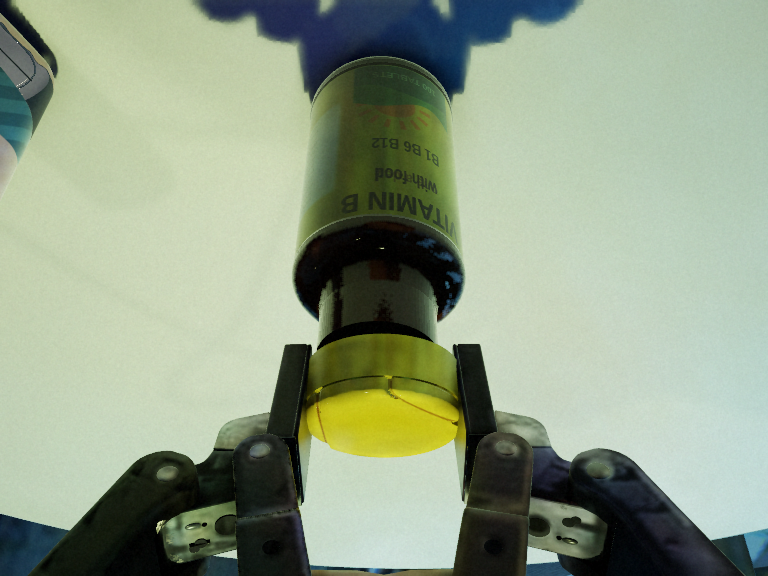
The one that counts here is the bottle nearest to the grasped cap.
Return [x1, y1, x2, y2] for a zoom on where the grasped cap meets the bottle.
[260, 220, 510, 470]
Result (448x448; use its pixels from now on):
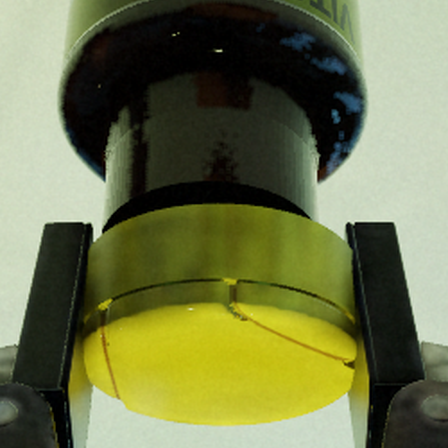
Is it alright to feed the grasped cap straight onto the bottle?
Not yet. Tilt the grasped cap's back end 6° closer to the camera, pivoting on its leading end. Move the grasped cap 1.5 mm left. Then push it straight on.
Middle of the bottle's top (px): [210, 246]
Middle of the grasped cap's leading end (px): [220, 270]
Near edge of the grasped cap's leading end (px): [222, 203]
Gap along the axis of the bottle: 3.2 mm
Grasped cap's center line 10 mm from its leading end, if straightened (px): [220, 330]
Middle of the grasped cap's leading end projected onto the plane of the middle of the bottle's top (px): [220, 251]
